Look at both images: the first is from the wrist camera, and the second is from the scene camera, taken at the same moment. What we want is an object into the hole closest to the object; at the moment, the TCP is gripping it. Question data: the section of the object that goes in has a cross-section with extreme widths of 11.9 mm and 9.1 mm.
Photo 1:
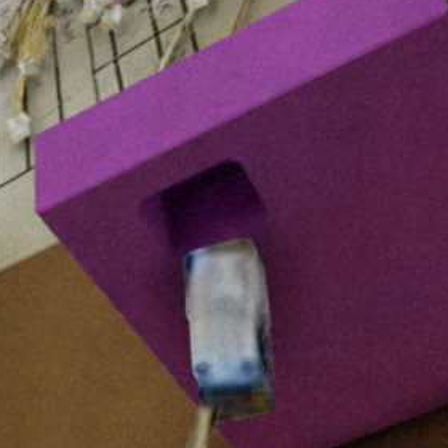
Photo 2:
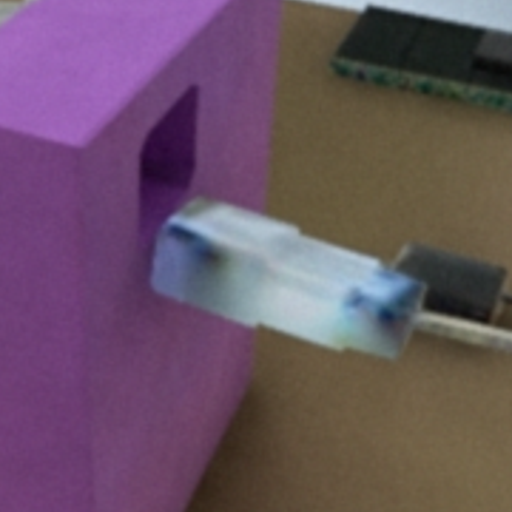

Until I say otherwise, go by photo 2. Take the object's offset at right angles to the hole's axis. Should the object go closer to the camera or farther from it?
Closer
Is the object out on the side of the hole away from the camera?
Yes
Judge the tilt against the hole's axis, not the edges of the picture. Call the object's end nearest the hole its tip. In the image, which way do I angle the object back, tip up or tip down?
Tip down
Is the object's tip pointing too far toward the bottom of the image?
No
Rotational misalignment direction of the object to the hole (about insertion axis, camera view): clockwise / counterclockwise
clockwise
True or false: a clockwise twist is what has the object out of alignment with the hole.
True
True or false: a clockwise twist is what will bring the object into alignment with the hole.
False
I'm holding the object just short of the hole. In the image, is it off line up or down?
down
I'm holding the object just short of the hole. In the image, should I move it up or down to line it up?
up
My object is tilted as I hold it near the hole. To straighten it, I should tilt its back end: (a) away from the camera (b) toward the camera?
a
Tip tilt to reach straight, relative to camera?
2° toward the camera.
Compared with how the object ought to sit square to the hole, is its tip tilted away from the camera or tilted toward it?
Away from the camera
